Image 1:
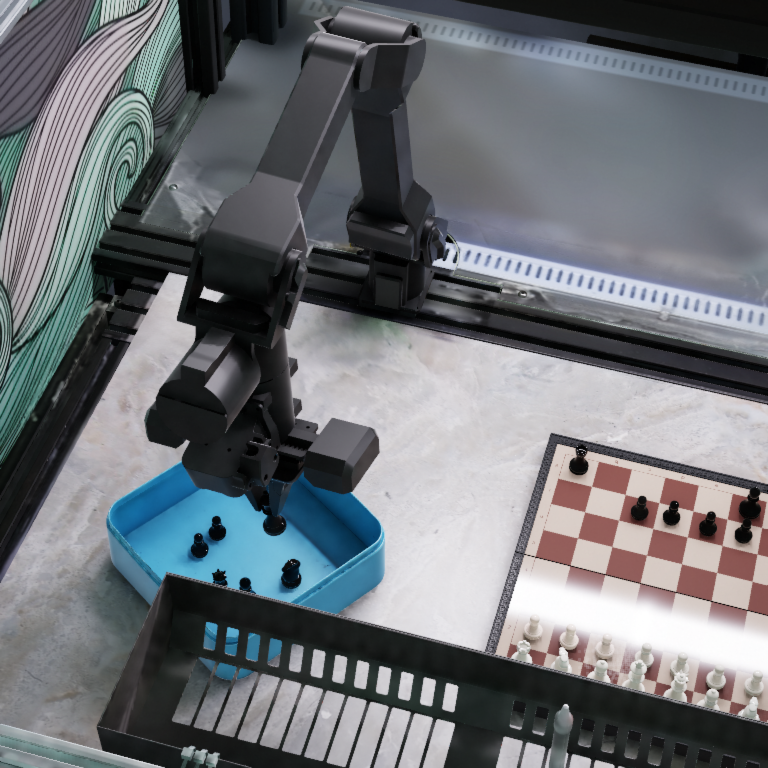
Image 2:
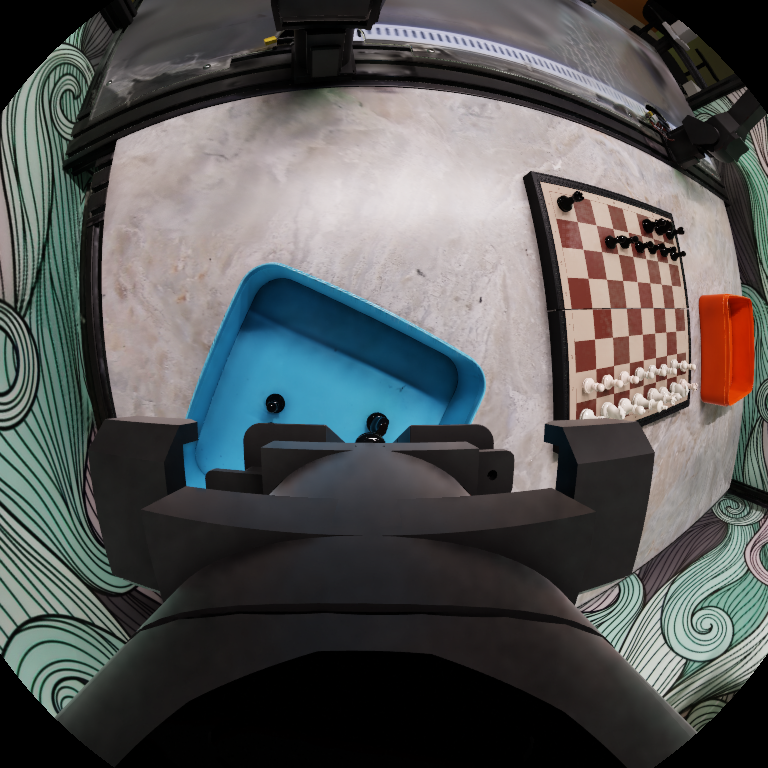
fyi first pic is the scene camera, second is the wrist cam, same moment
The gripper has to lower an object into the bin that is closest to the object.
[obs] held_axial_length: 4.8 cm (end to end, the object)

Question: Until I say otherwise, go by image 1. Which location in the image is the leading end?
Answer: [275, 527]

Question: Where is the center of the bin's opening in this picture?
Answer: [245, 521]

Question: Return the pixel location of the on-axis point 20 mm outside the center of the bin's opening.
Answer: [244, 507]

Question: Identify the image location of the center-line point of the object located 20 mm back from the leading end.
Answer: [271, 512]

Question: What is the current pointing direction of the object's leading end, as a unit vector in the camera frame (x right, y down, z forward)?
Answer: [0.12, 0.67, 0.73]

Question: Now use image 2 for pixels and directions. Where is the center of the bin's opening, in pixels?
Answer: [321, 440]

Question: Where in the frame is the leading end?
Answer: [370, 446]

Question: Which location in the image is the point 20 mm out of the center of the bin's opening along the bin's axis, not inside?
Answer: [320, 449]

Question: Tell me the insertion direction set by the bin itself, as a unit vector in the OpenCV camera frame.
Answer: [-0.17, -0.11, 0.98]

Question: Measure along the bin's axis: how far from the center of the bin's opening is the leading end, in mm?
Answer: 11.3 mm

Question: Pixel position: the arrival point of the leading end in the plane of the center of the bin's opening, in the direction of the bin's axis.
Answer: [367, 441]

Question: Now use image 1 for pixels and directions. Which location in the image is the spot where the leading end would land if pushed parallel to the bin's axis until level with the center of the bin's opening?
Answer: [275, 535]

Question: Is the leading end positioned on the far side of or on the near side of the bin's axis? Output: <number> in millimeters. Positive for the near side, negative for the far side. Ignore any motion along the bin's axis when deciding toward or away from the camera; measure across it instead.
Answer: 16.2

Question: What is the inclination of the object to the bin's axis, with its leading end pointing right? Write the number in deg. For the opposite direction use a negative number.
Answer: 8.3

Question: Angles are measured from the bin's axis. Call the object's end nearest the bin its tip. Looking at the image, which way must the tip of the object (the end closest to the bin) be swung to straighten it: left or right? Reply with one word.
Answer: left

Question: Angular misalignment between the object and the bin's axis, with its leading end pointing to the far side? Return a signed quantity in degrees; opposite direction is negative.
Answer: -1.4

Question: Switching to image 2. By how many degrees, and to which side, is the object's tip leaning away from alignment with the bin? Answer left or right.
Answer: 8.3 degrees, right

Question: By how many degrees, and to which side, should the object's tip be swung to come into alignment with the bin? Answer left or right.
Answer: 8.3 degrees, left
